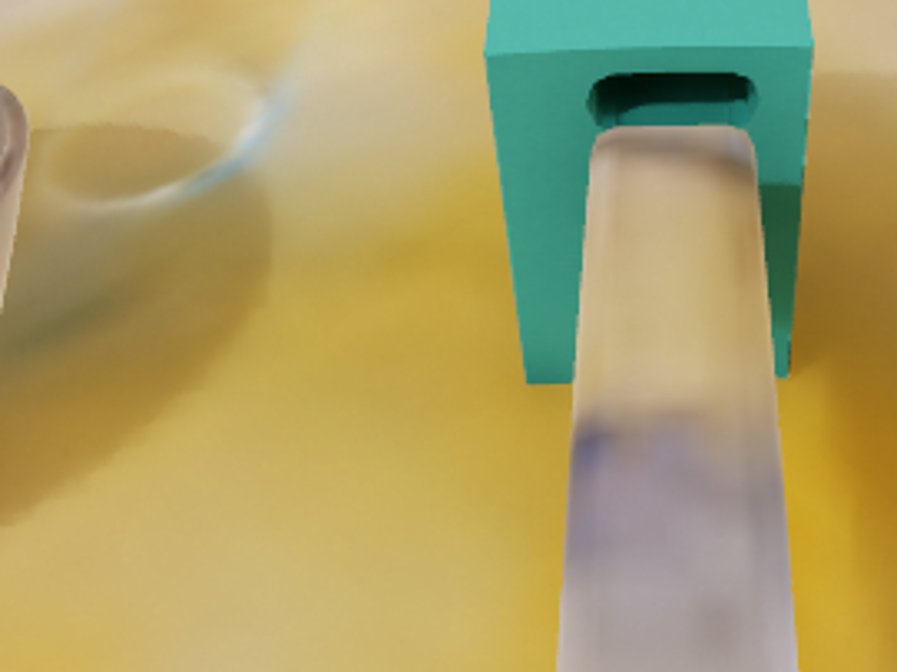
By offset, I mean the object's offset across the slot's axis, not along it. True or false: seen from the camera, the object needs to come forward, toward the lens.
False

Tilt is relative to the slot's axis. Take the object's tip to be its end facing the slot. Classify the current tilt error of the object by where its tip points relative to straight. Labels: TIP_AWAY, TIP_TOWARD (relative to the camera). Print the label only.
TIP_AWAY
